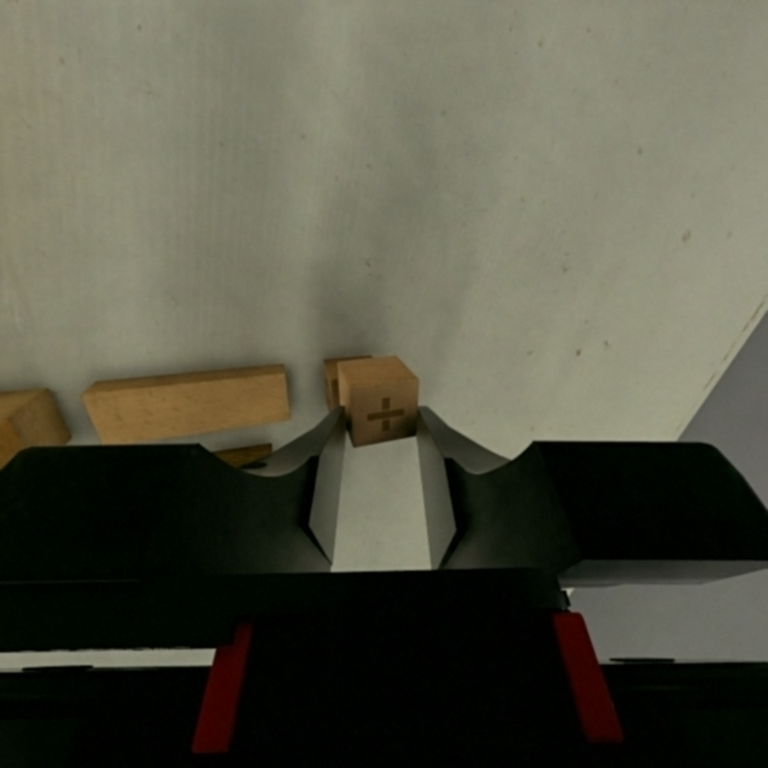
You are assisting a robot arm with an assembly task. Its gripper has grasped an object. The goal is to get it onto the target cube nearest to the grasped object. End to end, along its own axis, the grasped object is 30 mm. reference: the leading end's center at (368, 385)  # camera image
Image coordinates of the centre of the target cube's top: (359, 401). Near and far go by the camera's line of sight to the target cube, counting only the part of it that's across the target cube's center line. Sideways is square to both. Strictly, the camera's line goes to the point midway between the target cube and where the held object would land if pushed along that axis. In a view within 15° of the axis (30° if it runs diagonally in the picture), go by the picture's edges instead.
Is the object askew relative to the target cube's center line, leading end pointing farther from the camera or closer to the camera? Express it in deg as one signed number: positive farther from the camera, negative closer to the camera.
1

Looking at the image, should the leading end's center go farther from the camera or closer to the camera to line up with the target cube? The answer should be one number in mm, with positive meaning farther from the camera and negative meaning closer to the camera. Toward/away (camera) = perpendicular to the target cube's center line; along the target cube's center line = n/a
11.5

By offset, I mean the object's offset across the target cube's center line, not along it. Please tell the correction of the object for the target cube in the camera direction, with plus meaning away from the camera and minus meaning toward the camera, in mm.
+11.5 mm

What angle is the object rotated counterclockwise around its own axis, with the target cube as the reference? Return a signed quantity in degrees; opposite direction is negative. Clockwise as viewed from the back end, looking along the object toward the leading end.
2
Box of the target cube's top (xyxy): [330, 373, 386, 428]
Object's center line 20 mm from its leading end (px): (379, 403)
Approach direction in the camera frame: [-0.30, -0.42, 0.85]
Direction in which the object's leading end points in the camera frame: [-0.30, -0.42, 0.86]
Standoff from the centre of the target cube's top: 8.7 mm
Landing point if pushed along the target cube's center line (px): (363, 378)
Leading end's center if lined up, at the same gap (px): (363, 409)
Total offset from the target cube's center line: 14.1 mm
